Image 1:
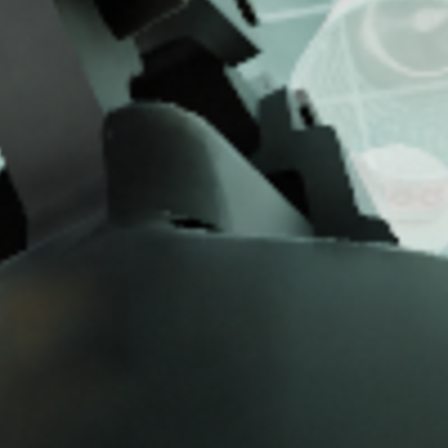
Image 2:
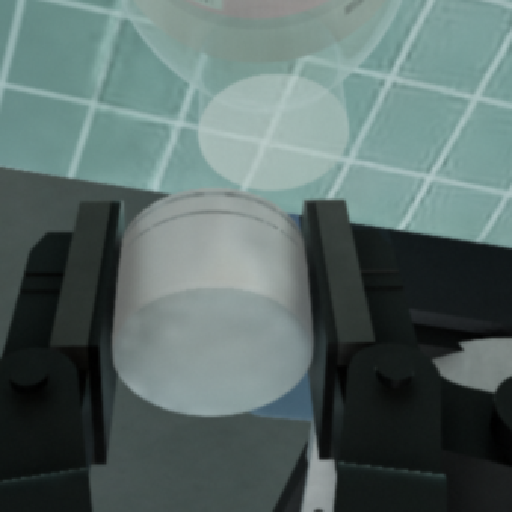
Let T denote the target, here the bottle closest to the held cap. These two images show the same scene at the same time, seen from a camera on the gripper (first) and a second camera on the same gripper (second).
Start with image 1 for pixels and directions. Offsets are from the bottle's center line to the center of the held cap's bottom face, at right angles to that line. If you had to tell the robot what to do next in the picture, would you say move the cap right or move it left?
I'd say move it right.

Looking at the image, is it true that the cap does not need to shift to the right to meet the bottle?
No
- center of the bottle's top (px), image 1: [395, 207]
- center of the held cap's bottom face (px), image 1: [307, 216]
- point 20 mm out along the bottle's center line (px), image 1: [389, 245]
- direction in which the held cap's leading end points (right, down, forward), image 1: [0.12, -0.39, 0.91]
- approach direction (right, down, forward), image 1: [0.11, -0.39, 0.91]
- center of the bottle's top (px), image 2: [273, 134]
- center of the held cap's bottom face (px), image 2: [213, 255]
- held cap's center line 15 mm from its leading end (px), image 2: [213, 326]
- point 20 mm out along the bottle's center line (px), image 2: [279, 215]
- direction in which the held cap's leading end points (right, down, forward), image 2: [-0.05, -0.60, 0.80]
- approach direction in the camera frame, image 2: [-0.05, -0.60, 0.80]
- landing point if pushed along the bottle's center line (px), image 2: [213, 187]
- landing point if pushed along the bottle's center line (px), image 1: [318, 187]

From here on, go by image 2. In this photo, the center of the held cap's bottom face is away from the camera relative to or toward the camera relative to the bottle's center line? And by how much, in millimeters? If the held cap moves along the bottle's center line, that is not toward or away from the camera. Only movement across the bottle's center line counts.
away, 11.8 mm

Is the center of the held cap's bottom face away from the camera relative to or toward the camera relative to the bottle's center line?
away

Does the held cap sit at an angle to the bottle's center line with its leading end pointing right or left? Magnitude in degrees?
0°
